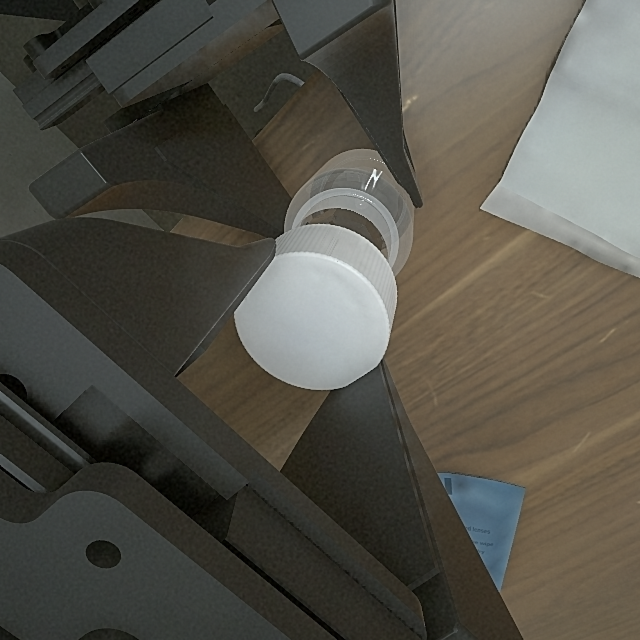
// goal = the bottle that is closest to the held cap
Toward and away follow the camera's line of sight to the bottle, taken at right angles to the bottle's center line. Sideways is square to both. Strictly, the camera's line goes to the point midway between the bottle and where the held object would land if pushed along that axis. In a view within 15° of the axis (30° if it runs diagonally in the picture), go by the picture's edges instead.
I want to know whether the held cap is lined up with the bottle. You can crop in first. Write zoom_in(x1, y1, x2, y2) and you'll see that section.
zoom_in(160, 150, 420, 410)
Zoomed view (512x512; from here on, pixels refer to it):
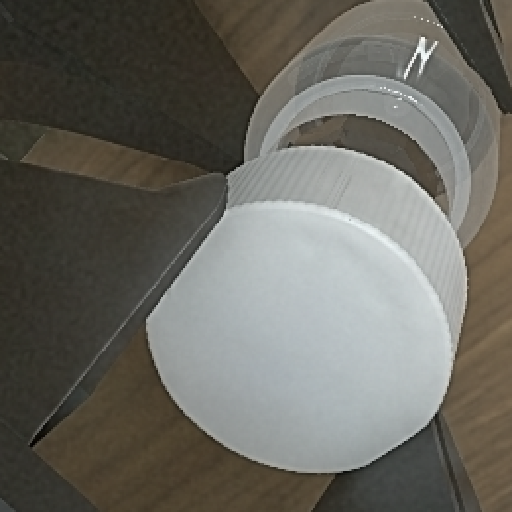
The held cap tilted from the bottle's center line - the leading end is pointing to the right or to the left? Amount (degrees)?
1° right
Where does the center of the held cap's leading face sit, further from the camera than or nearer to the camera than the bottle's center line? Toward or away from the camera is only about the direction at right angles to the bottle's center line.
Nearer
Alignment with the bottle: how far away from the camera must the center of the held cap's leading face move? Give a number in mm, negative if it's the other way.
+2
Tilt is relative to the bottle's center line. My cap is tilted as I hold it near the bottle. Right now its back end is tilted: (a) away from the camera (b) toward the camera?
a
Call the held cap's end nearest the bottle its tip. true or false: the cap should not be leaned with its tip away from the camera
false
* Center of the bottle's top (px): (350, 210)
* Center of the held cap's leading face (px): (325, 279)
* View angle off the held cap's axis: 30°
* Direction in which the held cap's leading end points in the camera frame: [0.21, -0.50, 0.84]
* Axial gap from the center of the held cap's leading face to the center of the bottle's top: 32 mm
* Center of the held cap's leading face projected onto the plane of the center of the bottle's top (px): (358, 201)
